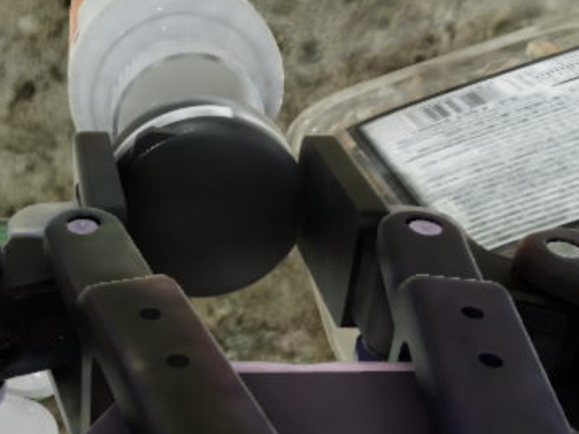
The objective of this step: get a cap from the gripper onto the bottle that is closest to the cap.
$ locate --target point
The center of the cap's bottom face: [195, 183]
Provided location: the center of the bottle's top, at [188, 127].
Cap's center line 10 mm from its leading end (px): [202, 207]
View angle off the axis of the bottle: 22 degrees
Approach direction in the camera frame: [-0.01, -0.45, 0.89]
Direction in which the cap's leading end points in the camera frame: [-0.01, -0.52, 0.85]
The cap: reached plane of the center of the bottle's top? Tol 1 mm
No
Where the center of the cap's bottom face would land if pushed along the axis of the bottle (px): [192, 173]
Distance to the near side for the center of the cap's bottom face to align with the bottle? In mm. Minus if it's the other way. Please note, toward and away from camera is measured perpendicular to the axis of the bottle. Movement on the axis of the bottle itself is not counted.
10
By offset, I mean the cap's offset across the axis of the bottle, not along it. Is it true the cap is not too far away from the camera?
No
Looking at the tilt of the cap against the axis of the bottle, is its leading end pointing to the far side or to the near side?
Near side
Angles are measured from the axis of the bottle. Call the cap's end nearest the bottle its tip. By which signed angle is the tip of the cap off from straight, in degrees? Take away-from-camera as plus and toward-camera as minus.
-5°
